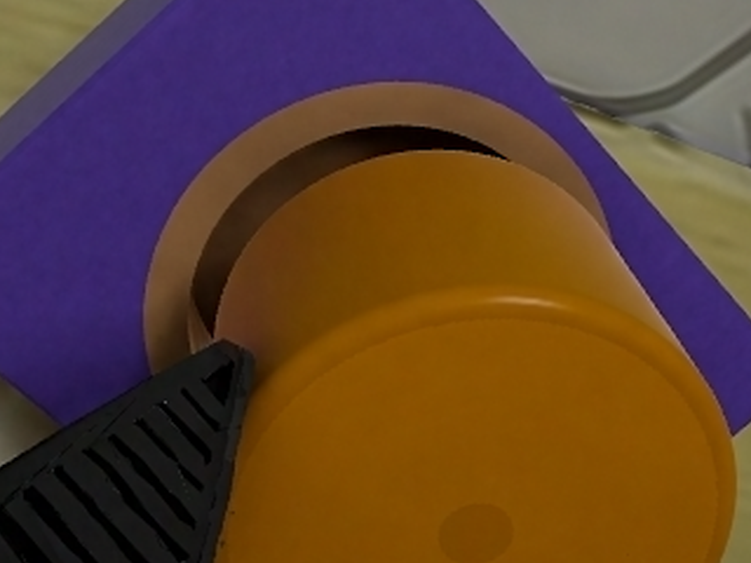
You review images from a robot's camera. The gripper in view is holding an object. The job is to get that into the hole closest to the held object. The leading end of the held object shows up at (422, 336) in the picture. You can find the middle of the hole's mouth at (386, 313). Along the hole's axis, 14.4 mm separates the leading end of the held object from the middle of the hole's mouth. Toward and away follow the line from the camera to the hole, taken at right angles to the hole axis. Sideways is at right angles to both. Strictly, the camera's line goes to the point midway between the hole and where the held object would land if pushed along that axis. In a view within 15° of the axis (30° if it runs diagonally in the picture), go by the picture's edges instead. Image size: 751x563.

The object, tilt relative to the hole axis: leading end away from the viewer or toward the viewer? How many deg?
Toward, 2.4 degrees
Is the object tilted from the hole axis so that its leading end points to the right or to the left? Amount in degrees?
Right, 4.8 degrees
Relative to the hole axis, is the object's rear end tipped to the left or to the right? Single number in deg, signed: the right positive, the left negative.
-4.8
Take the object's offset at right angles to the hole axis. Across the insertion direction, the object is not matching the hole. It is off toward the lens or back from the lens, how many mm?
Toward the lens, 3 mm.
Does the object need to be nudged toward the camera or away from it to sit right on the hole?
Away from it
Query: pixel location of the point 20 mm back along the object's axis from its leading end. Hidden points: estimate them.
(448, 430)
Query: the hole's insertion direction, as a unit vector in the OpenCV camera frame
[-0.14, -0.28, 0.95]
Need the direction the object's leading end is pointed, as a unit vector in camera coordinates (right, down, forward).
[-0.08, -0.35, 0.93]
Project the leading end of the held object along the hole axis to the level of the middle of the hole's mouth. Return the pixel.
(401, 289)
